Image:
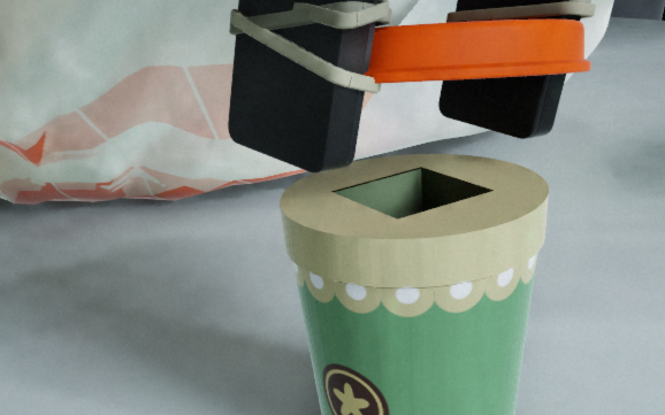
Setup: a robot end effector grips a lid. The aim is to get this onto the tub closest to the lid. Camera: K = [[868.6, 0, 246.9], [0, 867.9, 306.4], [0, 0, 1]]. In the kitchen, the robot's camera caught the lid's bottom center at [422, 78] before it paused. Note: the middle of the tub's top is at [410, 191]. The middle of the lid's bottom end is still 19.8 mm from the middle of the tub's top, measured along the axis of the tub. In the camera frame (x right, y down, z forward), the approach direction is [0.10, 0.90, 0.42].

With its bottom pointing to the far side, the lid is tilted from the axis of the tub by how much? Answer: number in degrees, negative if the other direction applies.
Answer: -11
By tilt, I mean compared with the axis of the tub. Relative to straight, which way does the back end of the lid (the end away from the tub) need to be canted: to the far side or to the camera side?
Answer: Camera side
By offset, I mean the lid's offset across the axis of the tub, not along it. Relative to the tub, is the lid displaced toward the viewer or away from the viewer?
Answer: Toward the viewer
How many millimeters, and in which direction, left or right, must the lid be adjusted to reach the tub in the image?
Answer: 2.4 mm, left
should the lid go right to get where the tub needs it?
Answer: no
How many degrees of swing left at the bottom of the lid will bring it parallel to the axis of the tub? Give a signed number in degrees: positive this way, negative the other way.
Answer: -1
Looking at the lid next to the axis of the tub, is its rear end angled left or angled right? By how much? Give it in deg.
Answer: right, 1 deg
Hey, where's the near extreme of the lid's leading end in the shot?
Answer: [424, 81]
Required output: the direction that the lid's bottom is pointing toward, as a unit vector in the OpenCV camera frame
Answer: [0.05, 0.97, 0.26]
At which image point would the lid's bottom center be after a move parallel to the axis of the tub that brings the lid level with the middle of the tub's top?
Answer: [424, 193]
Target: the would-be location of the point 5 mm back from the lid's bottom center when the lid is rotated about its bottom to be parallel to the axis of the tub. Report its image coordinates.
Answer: [421, 47]
